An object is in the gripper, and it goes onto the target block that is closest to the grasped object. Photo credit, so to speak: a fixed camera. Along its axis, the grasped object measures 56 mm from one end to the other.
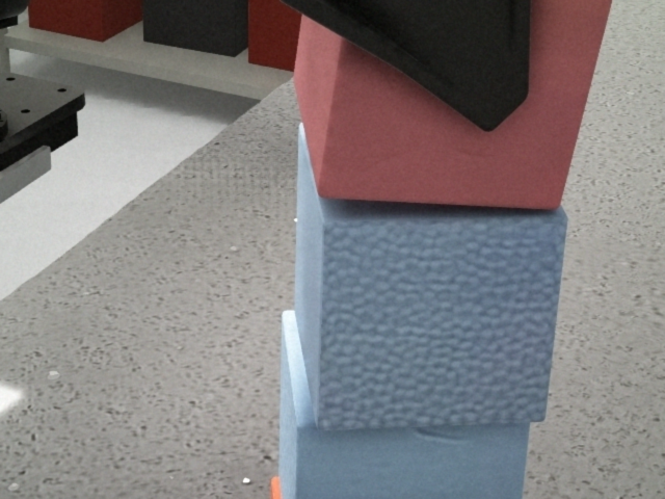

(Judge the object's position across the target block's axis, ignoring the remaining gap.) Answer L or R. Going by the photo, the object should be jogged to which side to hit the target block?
R

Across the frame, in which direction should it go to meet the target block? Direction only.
right

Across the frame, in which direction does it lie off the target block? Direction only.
left

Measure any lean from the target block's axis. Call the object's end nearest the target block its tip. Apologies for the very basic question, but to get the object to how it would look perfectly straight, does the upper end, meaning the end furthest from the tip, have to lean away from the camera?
Yes

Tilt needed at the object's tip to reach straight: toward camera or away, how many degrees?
Toward, 6°

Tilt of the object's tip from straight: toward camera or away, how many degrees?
Away, 6°

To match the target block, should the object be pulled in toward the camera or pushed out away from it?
Pushed out

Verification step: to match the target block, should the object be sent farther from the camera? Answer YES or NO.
YES

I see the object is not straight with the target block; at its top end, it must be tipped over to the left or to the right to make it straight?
It must be tipped to the left.

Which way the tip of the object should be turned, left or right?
It should be turned to the right.
